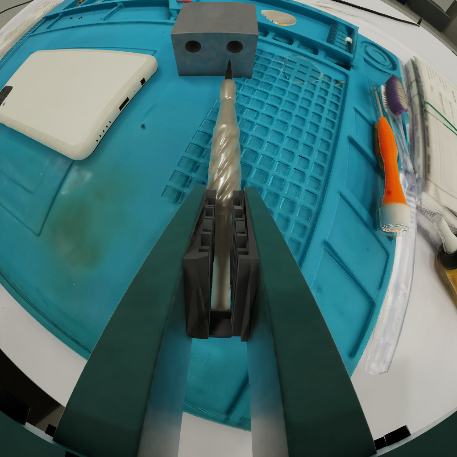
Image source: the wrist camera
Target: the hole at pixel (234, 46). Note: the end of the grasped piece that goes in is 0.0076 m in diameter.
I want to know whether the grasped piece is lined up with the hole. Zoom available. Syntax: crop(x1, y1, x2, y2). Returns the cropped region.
crop(200, 20, 300, 120)
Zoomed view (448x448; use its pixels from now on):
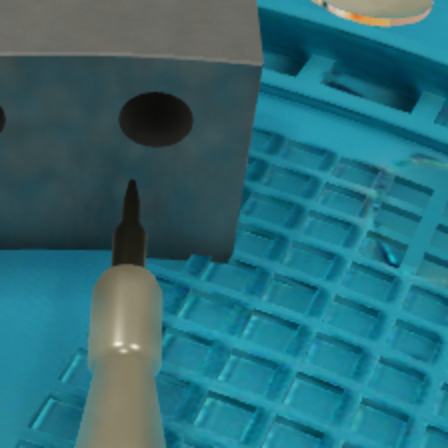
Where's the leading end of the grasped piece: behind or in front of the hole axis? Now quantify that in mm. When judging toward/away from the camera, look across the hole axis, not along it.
Behind, 8 mm
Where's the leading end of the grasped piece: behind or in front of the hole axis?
Behind
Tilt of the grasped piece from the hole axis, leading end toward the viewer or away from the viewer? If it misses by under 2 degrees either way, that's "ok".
Toward
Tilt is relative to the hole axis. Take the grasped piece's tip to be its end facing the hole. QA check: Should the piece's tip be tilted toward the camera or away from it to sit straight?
The tip should be tilted 3° away from the camera.
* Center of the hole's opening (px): (155, 120)
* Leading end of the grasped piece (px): (132, 181)
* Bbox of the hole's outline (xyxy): [118, 92, 193, 147]
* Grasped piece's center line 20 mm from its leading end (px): (127, 295)
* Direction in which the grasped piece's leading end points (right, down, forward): [0.03, -0.99, 0.11]
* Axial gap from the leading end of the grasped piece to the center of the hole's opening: 3 mm
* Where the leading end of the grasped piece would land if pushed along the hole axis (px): (133, 167)
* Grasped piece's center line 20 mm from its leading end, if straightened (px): (126, 289)
